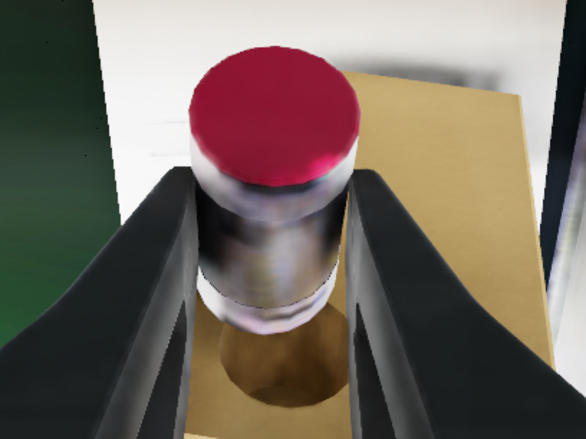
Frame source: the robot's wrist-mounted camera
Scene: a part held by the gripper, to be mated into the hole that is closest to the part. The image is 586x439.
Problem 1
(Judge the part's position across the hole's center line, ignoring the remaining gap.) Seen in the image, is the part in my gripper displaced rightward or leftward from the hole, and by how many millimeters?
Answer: Leftward, 4.1 mm

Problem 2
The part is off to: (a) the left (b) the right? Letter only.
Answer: a

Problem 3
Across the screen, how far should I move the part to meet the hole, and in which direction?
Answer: 4.1 mm to the right

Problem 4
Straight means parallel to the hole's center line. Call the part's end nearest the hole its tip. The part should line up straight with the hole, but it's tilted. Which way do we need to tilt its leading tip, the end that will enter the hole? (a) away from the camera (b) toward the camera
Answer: b

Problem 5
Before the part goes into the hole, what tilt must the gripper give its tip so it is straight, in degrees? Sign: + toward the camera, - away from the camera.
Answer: +16°

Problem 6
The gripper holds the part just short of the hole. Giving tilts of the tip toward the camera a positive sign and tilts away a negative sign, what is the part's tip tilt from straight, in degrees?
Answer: -16°
